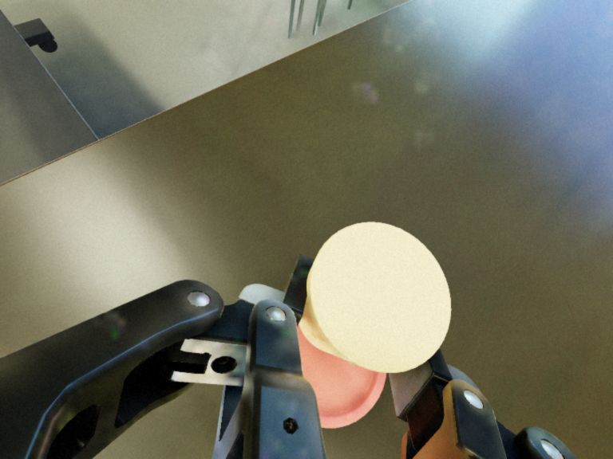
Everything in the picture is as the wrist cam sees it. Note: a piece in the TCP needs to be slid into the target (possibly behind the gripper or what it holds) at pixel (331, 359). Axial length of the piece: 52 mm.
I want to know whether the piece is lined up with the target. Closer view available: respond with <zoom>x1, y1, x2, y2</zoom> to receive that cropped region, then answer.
<zoom>180, 109, 530, 459</zoom>
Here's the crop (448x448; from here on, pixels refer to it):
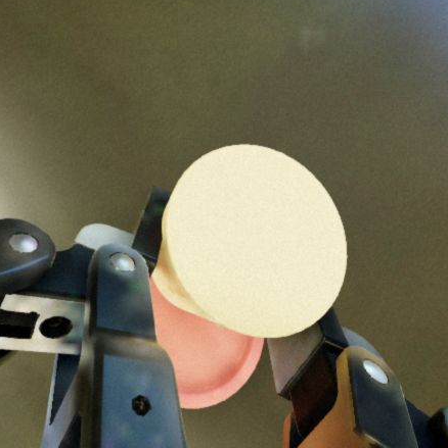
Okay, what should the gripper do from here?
Tilt the piece's tail end 2.6° toward the bottom of the picture, pivoting on its leading end. Shift the piece 21.2 mm toward the bottom of the picture. Then slide it straight in.
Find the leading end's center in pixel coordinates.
(198, 257)
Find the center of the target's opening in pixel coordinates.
(193, 320)
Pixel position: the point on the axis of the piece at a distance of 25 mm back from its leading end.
(221, 248)
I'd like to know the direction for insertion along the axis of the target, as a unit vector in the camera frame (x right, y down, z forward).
[-0.16, 0.34, 0.93]
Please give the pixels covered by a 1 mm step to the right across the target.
2.7
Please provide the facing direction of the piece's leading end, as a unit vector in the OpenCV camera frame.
[-0.19, 0.38, 0.91]
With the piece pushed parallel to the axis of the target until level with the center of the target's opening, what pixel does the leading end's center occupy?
(196, 258)
